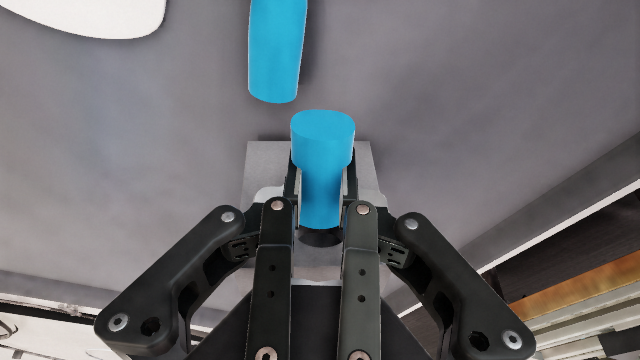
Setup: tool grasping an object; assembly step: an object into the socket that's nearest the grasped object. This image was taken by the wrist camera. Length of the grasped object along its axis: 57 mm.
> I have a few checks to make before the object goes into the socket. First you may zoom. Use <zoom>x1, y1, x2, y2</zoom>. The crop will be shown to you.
<zoom>220, 90, 430, 300</zoom>
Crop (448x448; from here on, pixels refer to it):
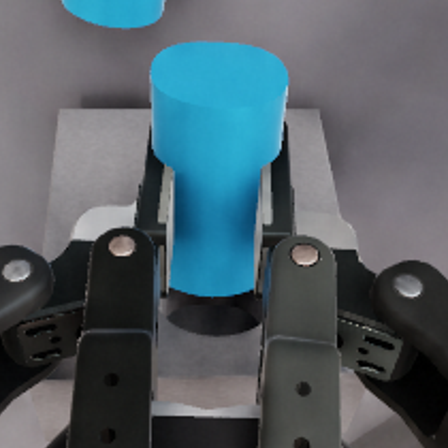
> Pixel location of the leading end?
(211, 259)
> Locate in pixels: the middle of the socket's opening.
(215, 294)
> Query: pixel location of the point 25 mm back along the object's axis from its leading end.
(217, 188)
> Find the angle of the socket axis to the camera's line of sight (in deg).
32
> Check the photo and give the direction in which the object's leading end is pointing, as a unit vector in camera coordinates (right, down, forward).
[-0.06, 0.72, 0.69]
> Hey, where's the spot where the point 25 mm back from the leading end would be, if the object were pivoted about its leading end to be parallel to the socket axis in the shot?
(216, 197)
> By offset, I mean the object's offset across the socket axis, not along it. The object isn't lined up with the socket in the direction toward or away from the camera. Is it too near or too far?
Too far
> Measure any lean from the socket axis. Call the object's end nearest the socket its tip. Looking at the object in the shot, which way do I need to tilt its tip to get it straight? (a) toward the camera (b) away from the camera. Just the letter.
b
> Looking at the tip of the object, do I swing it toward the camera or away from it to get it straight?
Away
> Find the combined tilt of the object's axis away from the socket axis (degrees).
6
